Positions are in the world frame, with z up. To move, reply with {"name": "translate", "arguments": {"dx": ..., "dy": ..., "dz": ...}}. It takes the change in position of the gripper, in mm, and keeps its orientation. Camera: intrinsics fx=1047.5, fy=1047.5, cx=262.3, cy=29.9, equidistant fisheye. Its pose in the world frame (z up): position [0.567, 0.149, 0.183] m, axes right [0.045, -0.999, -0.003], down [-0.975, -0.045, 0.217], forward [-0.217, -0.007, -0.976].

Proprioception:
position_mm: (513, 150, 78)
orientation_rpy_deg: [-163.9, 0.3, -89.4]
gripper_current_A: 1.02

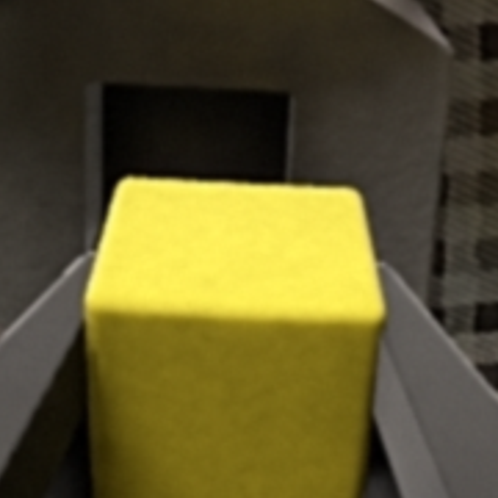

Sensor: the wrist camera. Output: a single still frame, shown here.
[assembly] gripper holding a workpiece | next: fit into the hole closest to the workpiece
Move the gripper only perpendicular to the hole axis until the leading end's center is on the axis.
{"name": "translate", "arguments": {"dx": -1, "dy": 8, "dz": 0}}

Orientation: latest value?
[-163.9, 0.3, -89.4]

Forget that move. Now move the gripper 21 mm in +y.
{"name": "translate", "arguments": {"dx": 0, "dy": 21, "dz": 0}}
